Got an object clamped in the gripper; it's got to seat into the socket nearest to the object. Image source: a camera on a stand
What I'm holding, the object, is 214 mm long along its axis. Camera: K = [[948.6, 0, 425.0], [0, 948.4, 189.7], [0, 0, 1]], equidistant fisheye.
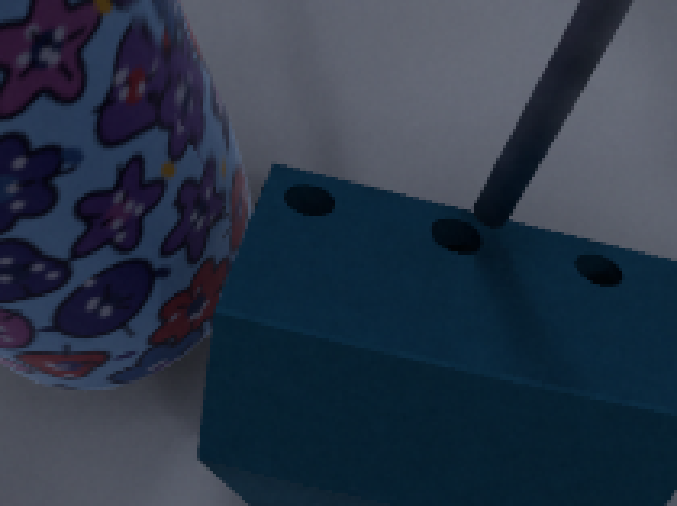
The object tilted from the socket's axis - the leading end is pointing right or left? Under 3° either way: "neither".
Left
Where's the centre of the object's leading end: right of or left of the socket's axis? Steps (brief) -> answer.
Leading end at [490, 213], socket at [456, 235]
Gap along the axis ≈ 5.1 mm
Pushed straight in, it lands at [482, 238]
Its miss has a component of 24.7 px right
Scale that way ≈ 6.13 px/mm
Offset = 24.7 / 6.13 = 4.0 mm
Answer: Right
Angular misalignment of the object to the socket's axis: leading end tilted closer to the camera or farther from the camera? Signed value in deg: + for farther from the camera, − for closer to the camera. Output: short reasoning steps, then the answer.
If it were straight, the object would be seen about 57° from end-on
It's seen about 39° from end-on
Its back end leans 57 - 39 = 18° closer to the camera, so its leading end points farther from the camera
Answer: 18
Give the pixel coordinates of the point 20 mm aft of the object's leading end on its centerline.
[534, 138]
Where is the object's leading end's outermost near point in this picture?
[485, 227]
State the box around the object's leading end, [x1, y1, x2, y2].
[472, 197, 508, 228]
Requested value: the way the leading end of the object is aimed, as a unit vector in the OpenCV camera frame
[-0.27, 0.56, 0.78]
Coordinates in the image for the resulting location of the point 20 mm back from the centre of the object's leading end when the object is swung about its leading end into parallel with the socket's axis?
[526, 106]
